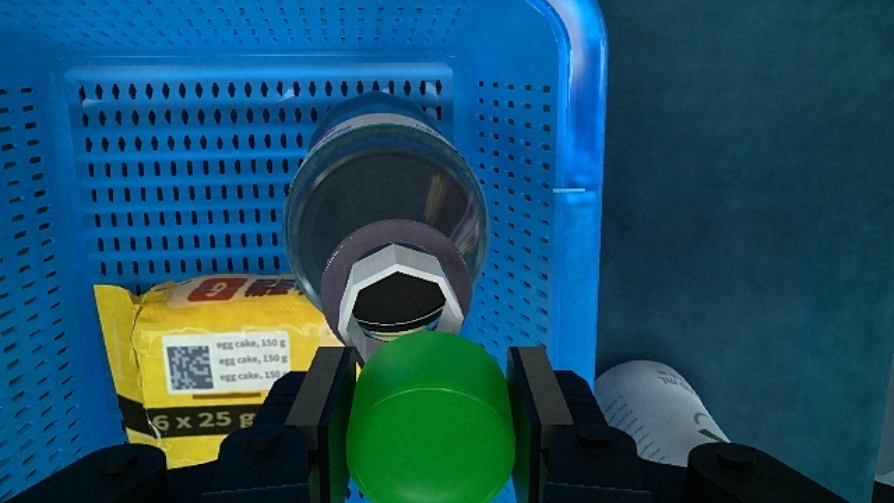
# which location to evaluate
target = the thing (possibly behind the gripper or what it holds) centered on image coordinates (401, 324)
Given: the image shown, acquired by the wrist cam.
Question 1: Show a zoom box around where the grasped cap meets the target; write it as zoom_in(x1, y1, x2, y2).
zoom_in(230, 60, 650, 480)
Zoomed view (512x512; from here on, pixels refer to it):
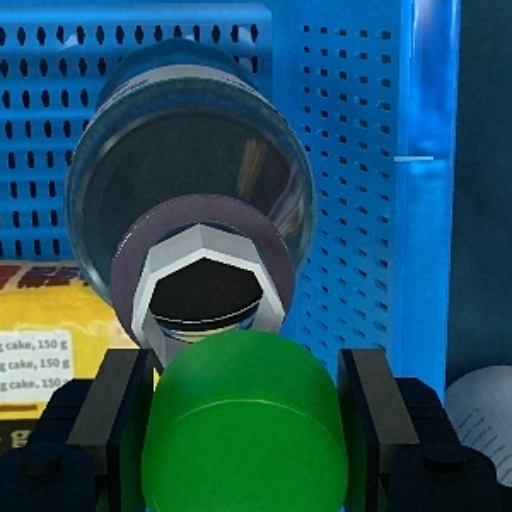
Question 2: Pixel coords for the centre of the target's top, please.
(209, 321)
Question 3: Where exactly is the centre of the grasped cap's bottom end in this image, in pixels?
(245, 413)
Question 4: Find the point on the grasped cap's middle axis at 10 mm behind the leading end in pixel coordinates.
(245, 448)
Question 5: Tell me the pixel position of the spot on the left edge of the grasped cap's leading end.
(153, 425)
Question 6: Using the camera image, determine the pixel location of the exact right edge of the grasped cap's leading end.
(339, 401)
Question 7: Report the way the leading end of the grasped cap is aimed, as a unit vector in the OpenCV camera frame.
[-0.01, -0.36, 0.93]
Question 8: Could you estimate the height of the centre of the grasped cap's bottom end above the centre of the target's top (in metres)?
0.0068
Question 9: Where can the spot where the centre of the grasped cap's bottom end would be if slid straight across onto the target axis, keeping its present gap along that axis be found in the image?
(211, 336)
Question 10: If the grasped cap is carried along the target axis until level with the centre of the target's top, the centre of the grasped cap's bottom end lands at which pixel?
(242, 396)
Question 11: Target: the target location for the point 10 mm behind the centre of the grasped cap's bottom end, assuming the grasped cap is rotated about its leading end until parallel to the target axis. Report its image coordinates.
(251, 442)
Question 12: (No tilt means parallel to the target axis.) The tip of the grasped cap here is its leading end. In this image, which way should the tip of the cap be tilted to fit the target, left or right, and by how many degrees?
Left, 6 degrees
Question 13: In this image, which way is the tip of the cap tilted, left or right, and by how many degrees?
Right, 6 degrees
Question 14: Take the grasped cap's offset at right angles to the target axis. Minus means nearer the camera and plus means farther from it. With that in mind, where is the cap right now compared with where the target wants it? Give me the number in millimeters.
+14.3 mm
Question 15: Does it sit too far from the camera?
Yes.
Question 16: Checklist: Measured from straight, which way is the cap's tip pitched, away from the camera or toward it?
The tip is pitched 5° toward the camera.
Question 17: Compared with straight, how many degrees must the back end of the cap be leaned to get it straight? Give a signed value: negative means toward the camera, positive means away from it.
-5°
